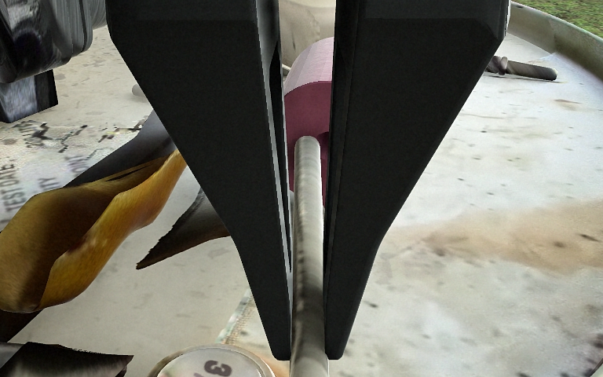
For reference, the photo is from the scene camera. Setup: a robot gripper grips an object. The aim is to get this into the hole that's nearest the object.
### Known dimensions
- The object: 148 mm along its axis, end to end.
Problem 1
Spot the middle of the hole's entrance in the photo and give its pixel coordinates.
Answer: [329, 145]
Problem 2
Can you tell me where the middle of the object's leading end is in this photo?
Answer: [307, 144]
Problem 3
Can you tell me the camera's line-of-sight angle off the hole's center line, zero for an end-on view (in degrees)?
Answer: 25
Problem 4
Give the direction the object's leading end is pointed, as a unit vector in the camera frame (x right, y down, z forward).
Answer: [0.03, -0.53, 0.85]
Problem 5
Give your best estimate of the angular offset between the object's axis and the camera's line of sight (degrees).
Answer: 28
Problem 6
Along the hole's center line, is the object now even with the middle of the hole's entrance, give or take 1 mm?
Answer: Yes
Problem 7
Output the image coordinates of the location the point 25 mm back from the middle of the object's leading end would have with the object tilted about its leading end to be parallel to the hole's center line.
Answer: [295, 182]
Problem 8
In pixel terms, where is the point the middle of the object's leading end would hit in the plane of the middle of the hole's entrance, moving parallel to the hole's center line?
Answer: [307, 143]
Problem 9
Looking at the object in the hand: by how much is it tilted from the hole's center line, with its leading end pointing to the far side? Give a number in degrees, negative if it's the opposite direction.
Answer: -3
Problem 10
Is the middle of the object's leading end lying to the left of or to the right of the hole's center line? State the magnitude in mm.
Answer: 6 mm left
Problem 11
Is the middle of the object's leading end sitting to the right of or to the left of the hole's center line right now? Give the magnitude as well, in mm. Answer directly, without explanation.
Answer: 6 mm left
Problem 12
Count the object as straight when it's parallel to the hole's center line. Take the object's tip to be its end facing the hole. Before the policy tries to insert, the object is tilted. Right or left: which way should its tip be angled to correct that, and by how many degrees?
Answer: Right, 7 degrees
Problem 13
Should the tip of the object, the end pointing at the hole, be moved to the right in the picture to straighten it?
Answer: Yes
